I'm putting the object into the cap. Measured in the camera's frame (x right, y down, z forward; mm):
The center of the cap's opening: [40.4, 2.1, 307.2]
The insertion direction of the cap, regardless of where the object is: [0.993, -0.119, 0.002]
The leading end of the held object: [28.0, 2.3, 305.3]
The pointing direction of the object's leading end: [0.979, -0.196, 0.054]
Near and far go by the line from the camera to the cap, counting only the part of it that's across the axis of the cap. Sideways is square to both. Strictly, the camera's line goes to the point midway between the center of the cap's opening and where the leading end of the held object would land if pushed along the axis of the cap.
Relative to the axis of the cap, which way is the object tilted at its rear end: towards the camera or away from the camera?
towards
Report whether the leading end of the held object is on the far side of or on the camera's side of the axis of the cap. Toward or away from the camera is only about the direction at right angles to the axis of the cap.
camera's side
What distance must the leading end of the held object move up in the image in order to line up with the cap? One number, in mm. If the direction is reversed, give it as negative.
-1.2
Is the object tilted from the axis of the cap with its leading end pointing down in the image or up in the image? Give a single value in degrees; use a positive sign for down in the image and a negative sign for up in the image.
-4
